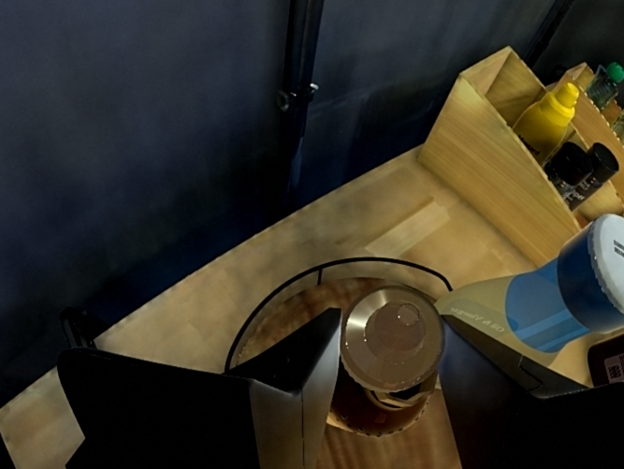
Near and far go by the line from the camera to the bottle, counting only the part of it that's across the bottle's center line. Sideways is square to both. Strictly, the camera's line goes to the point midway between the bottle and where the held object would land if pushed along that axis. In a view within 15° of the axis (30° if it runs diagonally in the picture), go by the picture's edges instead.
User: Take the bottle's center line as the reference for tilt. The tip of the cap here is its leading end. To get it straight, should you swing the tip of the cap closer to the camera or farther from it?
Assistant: closer

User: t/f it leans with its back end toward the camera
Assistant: true

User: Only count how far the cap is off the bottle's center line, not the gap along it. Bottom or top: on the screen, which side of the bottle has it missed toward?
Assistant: top

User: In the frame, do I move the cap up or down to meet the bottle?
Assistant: down

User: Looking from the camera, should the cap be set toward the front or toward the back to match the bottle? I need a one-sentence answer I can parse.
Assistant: It should be set toward the back.
